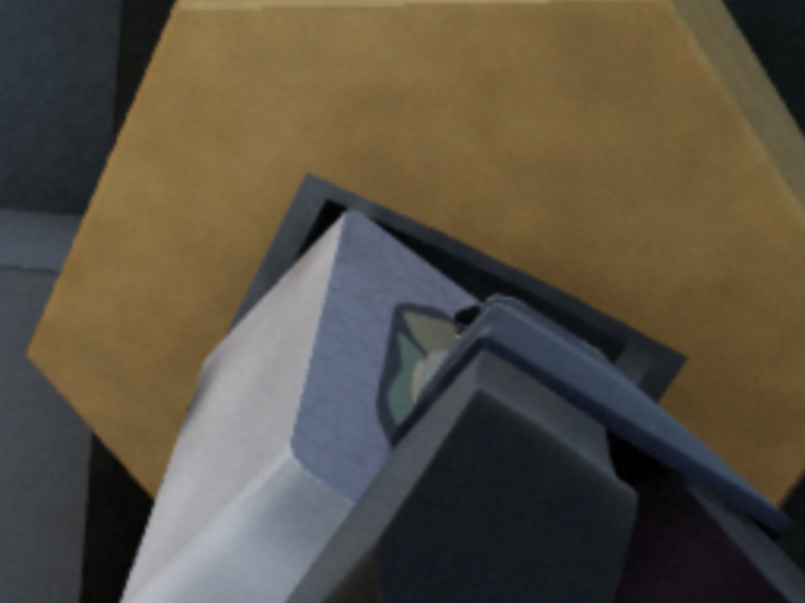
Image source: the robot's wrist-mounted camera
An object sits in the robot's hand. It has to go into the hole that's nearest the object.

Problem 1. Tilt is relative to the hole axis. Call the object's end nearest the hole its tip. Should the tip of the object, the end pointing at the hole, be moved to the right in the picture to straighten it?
Yes
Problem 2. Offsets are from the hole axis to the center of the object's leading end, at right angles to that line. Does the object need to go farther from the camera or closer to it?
Farther from the camera, by 7.5 mm.
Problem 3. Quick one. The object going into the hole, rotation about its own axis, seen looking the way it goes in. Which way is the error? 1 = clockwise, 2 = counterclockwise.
1
